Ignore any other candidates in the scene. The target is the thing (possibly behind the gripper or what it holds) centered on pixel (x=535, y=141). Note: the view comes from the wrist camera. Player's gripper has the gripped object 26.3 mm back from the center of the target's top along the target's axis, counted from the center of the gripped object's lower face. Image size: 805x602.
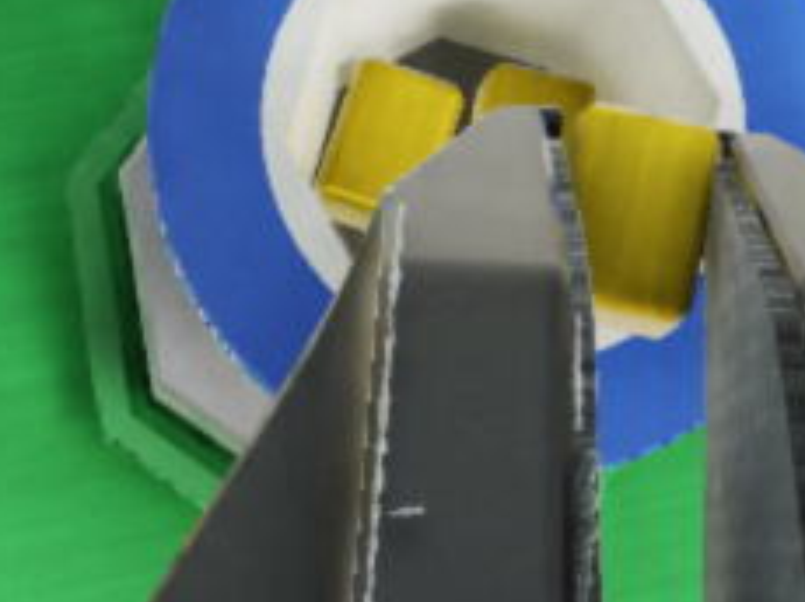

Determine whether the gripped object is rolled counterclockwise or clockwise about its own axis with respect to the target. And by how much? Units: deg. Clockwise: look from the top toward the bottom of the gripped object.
Clockwise, 2 degrees
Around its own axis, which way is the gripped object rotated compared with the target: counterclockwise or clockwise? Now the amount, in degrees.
Clockwise, 2 degrees
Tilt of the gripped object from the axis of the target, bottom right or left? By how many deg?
Right, 8 degrees
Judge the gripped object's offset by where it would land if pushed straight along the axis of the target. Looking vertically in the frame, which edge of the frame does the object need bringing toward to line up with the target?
The top edge
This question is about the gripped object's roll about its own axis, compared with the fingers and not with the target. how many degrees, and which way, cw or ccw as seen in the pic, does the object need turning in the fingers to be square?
9° ccw
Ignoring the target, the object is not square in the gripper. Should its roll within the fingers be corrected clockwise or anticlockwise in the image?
Anticlockwise
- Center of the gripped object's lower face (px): (622, 235)
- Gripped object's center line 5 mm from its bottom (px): (630, 218)
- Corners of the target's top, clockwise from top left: (492, 55), (603, 78), (578, 228), (465, 206)
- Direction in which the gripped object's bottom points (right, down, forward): [-0.02, 0.23, 0.97]
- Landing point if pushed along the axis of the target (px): (538, 295)
